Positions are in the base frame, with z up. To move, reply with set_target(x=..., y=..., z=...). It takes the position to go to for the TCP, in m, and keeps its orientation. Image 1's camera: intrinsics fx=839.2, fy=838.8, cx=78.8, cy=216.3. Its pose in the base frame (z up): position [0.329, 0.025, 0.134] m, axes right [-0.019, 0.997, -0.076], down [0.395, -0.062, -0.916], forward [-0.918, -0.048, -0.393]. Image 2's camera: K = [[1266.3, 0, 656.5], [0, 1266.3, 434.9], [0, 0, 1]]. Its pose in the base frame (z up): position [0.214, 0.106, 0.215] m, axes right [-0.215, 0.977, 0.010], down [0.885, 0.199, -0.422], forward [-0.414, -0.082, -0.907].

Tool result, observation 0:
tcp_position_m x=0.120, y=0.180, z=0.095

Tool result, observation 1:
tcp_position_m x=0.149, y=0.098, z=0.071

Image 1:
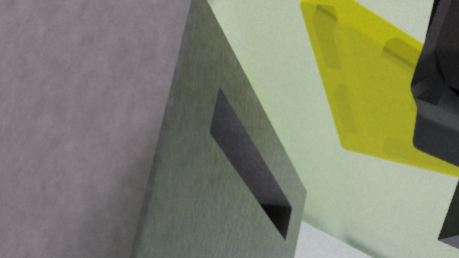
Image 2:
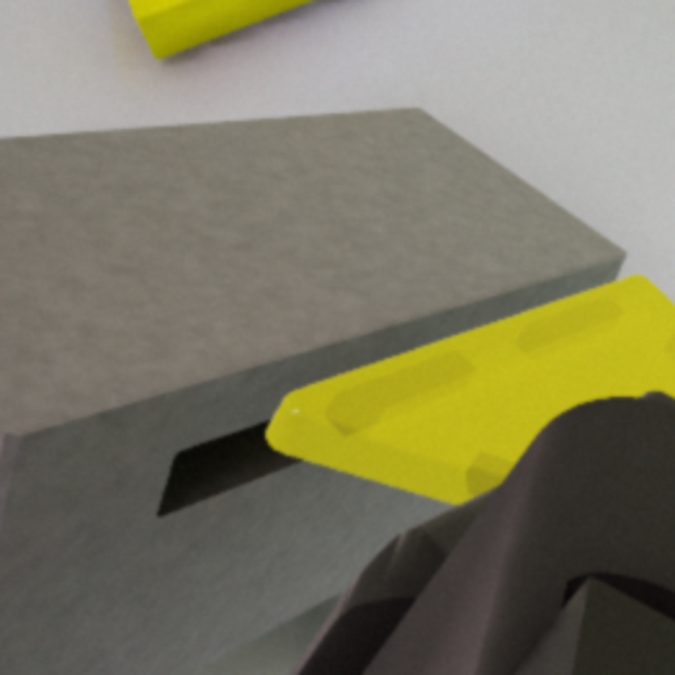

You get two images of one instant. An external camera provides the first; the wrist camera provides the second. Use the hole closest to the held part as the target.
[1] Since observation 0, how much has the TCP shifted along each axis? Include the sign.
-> x=0.029, y=-0.082, z=-0.024
